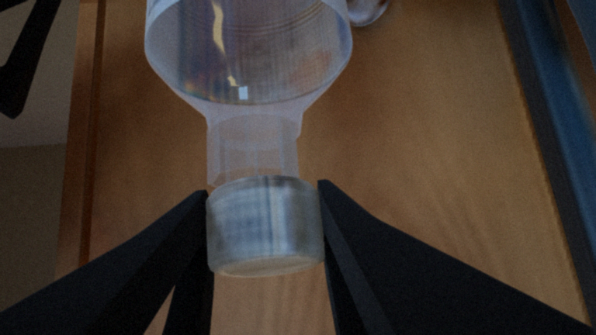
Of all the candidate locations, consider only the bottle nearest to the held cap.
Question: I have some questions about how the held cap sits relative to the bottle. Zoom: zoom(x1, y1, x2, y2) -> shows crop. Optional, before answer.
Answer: zoom(160, 80, 380, 300)
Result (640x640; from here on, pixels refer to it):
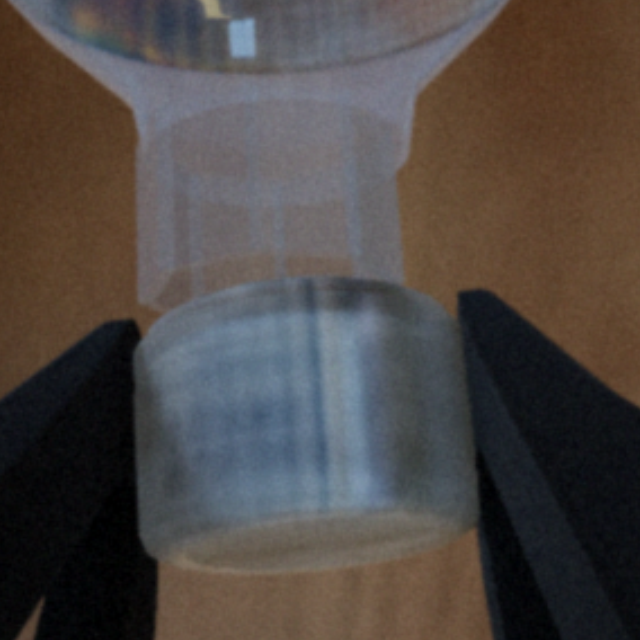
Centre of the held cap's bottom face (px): (299, 329)
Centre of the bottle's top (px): (271, 292)
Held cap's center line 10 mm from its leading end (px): (306, 438)
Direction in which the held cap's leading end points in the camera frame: [-0.09, -0.92, 0.39]
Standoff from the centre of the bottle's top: 3.6 mm
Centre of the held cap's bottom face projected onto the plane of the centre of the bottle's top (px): (297, 291)
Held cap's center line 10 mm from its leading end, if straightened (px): (305, 440)

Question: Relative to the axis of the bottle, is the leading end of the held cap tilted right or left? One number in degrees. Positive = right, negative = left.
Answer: -1

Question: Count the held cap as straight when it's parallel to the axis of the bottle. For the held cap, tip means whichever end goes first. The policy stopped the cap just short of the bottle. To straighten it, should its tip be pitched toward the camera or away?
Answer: Its tip should be pitched toward the camera.

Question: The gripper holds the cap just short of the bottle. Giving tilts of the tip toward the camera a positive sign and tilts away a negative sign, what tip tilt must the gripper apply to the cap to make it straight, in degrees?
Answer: +4°
